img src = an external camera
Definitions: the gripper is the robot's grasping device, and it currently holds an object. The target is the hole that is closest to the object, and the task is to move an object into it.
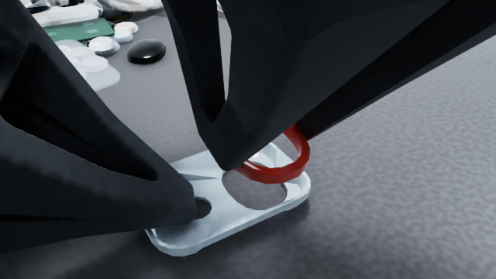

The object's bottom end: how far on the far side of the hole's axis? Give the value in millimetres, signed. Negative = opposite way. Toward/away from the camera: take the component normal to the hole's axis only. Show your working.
Lower end at (259, 145), hole at (220, 185)
Gap along the axis ≈ 22.7 mm
Pushed straight in, it lands at (258, 207)
Its miss has a component of 22.4 px towards the camera
Scale that way ≈ 2.25 px/mm
Offset = 22.4 / 2.25 = 10.0 mm
Final answer: -10.0
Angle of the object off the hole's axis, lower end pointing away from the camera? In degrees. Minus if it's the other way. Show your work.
If it were straight, the object would be seen about 54° from end-on
It's seen about 47° from end-on
Its top leans 54 - 47 = 7° towards the camera, so its lower end points away from the camera
Final answer: +7
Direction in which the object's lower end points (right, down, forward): [-0.11, 0.73, 0.67]
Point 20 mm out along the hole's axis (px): (217, 133)
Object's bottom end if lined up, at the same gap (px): (217, 125)
